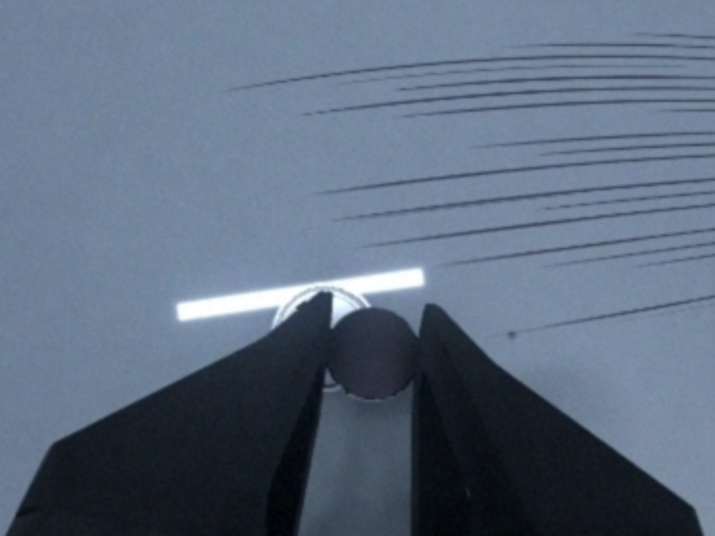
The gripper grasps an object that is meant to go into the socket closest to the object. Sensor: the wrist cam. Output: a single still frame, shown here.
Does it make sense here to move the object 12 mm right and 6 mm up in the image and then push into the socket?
No. That move goes the wrong way. Swing the object's back end 10° down in the image, pivoting on its leading end. Move the object 12 mm left and 6 mm up in the image. Then guide it straight in.
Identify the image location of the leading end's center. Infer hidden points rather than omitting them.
(372, 355)
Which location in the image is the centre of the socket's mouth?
(324, 335)
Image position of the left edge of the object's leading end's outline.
(325, 355)
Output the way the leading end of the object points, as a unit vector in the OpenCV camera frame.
[-0.06, 0.29, 0.96]
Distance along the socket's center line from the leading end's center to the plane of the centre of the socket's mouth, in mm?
Can't tell exactly when looking along the axis: probably 16 to 32 mm. A look from the side would help.
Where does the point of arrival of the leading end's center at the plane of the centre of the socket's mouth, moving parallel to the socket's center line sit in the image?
(369, 358)
